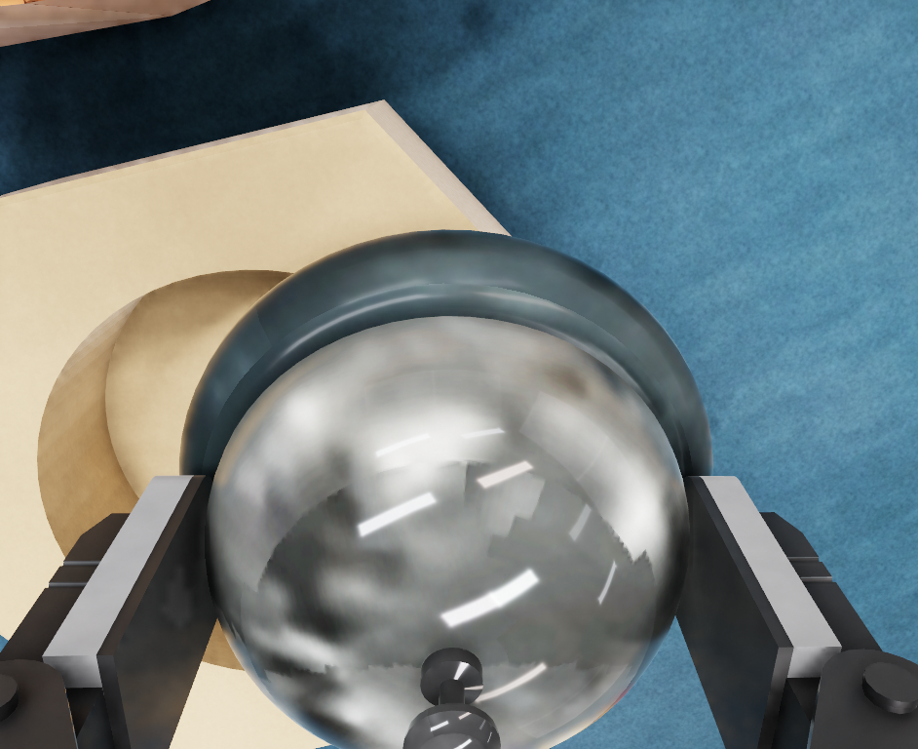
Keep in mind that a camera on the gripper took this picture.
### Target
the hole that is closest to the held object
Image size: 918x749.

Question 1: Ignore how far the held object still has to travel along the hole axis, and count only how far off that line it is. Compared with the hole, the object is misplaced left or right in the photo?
Right
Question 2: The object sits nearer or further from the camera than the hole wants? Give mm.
Nearer, 19.9 mm.
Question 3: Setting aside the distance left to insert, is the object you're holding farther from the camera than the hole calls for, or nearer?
Nearer
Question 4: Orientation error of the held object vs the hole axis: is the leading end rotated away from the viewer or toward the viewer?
Toward
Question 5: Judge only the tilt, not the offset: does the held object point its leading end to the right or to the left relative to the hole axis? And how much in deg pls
Left, 0.8°
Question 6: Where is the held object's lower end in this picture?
[451, 482]
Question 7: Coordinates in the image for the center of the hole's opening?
[271, 490]
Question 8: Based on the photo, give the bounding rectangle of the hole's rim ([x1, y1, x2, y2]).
[37, 269, 495, 673]
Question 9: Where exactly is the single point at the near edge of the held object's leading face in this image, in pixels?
[518, 235]
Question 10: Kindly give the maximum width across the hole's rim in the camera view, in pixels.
460 px
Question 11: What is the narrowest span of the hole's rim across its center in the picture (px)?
399 px
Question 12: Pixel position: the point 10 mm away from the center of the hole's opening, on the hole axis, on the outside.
[260, 517]
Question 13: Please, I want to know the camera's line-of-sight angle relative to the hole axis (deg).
29.9°
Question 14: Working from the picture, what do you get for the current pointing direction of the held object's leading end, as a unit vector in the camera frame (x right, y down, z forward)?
[-0.06, -0.41, 0.91]
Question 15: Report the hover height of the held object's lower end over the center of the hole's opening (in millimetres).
22.1 mm
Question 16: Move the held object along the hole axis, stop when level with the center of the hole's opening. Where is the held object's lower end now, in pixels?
[450, 426]
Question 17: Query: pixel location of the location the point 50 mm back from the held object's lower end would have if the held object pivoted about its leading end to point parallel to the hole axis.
[453, 709]
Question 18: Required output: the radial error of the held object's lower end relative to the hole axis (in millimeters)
35.5 mm
